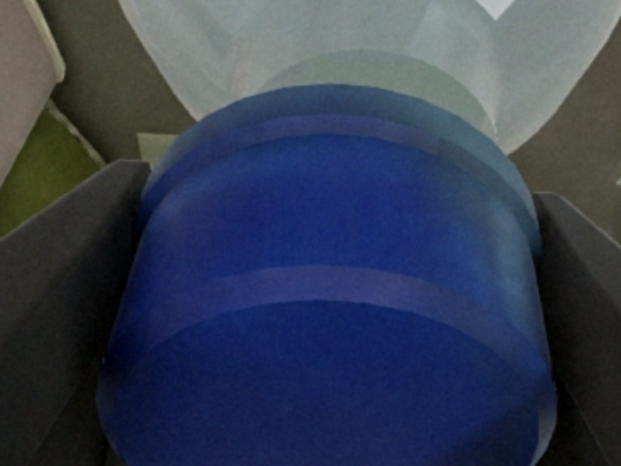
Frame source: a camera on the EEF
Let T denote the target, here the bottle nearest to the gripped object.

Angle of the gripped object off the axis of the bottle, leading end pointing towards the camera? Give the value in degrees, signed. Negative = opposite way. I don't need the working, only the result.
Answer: 0.7
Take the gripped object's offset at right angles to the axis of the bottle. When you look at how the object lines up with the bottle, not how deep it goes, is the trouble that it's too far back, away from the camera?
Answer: Yes
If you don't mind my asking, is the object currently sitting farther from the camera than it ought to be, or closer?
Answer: farther
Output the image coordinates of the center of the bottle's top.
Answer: (365, 168)
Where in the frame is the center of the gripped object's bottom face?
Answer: (340, 252)
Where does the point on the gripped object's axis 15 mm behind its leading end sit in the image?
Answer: (332, 387)
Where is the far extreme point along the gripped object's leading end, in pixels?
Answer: (336, 376)
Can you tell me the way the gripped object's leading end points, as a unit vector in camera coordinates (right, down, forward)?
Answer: [-0.02, -0.68, 0.74]
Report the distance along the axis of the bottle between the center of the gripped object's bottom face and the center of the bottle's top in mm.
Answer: 10.3 mm
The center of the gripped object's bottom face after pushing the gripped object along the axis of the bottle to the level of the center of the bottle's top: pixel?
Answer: (344, 181)
